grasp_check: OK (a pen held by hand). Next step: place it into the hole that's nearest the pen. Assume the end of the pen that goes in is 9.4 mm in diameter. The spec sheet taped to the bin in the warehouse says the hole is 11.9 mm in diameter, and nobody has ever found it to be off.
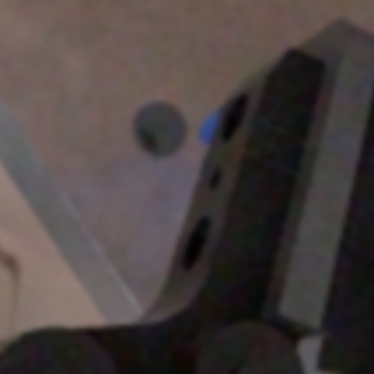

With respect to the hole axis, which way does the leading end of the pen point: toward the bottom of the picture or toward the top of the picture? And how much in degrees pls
Can't tell exactly from this view: probably between 36° up and 7° up. A closer look or another angle would help.
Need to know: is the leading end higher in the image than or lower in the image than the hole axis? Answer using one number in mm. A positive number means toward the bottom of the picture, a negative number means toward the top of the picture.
+1.4
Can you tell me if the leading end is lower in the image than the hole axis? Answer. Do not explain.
Yes
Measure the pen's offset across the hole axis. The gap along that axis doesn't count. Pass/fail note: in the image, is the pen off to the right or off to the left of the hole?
Off to the right
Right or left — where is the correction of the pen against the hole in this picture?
Left
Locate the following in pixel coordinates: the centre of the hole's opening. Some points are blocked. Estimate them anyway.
[160, 129]
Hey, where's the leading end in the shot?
[202, 136]
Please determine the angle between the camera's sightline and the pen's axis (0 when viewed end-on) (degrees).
18
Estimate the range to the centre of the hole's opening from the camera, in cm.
19.0 cm
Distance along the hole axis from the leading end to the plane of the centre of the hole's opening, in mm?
3.2 mm
